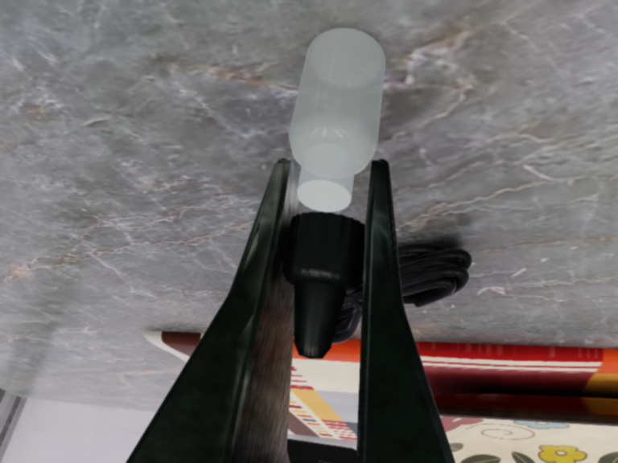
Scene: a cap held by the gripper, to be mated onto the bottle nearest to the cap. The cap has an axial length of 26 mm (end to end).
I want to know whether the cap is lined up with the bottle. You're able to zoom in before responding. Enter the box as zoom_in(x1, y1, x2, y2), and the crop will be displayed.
zoom_in(250, 100, 520, 370)
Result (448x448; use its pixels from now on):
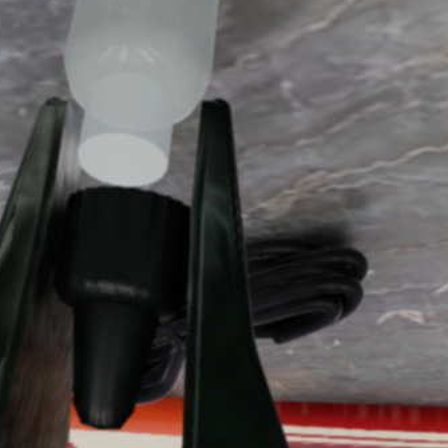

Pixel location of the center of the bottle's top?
(122, 161)

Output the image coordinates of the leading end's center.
(131, 208)

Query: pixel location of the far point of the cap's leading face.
(127, 226)

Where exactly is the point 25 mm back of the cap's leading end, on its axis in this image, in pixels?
(101, 421)

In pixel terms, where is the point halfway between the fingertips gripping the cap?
(147, 145)

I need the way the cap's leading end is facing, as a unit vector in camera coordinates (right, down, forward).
[0.14, -0.95, 0.29]

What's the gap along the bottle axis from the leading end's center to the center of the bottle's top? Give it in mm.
9 mm

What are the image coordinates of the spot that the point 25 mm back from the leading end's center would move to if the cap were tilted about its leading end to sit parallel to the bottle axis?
(101, 409)

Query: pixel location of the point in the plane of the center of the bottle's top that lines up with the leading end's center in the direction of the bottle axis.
(140, 147)

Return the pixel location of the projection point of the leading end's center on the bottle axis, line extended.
(112, 221)

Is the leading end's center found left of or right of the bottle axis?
Right

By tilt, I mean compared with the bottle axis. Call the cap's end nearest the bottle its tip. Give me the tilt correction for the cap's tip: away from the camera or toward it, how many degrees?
Away from the camera, 14.2°

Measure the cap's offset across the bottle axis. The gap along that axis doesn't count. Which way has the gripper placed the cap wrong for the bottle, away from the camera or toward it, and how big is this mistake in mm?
Toward the camera, 4 mm.
